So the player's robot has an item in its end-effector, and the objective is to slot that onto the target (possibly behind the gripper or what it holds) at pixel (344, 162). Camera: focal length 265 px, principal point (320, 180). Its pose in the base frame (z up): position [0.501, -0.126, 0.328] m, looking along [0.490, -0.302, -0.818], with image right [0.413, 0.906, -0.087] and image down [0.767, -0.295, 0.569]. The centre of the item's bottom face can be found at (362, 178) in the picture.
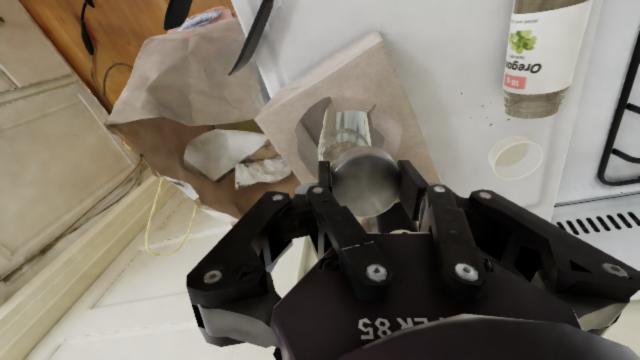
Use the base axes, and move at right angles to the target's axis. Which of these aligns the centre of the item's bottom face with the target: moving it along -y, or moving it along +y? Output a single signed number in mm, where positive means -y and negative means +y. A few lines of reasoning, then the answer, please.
Move right ≈ -12.5 mm, along [0.33, 0.94, 0.00]
Move farther from the camera ≈ 5.5 mm, along [0.94, -0.33, 0.00]
y: -12.5 × 0.94 + 5.5 × -0.33 = -13.6 mm
=> 13.6
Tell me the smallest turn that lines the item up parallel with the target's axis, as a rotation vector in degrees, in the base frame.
[9, 5, 0]
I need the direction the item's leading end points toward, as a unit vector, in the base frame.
[0.09, -0.16, -0.98]
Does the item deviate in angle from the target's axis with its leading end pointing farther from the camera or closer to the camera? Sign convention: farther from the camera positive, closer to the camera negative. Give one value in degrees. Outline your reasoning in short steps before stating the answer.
Leading end at (362, 178)
10 mm back along its center line: (365, 185)
If it were straight, that would be at (363, 187)
The difference has a component of 1.9 px closer to the camera
At about 1.32 px/mm, that's 1.9 / 1.32 = 1.4 mm
Its rear end leans asin(1.4 / 10) = 8° that way, so its leading end points farther from the camera
=> 8
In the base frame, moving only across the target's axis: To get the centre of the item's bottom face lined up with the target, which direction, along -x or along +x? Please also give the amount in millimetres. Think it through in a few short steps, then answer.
Move right ≈ -12.5 mm, along [0.33, 0.94, 0.00]
Move farther from the camera ≈ 5.5 mm, along [0.94, -0.33, 0.00]
x: -12.5 × 0.33 + 5.5 × 0.94 = 1.0 mm
=> +x, 1.0 mm
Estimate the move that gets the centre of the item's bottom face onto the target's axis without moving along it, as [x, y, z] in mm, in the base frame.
[1.0, -13.6, 0.0]
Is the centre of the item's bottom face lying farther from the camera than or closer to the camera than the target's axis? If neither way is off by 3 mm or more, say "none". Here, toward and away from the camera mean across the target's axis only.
closer
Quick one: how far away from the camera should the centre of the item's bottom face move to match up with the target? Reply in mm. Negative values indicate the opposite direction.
5.5
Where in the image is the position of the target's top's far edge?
(345, 183)
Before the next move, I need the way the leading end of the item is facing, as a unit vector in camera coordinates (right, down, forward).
[-0.02, -0.44, 0.90]
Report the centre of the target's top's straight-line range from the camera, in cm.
20.2 cm
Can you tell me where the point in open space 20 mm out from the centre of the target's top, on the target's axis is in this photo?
(343, 176)
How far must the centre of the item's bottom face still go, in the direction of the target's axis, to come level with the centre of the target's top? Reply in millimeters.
30.5 mm
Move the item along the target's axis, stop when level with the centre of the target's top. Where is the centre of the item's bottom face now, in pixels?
(360, 155)
